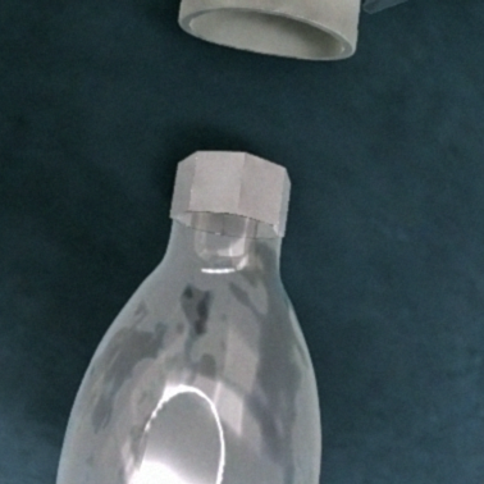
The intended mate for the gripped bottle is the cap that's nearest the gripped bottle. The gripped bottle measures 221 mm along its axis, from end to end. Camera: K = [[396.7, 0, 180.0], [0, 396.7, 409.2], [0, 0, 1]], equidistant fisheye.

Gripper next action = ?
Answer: Swing the gripped bottle's tail end 23.2° away from the camera, pivoting on its leading end. Move the gripped bottle 0.2 cm right and 1.7 cm towards the camera. Then guide it straight in.
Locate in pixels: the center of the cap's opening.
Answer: (266, 35)
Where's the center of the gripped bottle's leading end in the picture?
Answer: (235, 171)
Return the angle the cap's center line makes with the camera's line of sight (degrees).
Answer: 73.6°
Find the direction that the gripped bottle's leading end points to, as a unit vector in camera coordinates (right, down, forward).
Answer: [0.14, -0.95, -0.27]
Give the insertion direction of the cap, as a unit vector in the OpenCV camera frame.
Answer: [0.11, -0.77, -0.63]
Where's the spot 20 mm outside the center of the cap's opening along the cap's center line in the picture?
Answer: (252, 130)
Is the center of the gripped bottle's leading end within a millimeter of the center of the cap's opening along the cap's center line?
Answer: No
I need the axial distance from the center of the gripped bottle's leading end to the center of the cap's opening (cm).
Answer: 3.0 cm
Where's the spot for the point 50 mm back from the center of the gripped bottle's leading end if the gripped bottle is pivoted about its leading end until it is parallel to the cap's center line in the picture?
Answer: (206, 351)
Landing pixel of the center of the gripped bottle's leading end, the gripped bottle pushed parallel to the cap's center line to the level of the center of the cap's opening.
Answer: (253, 53)
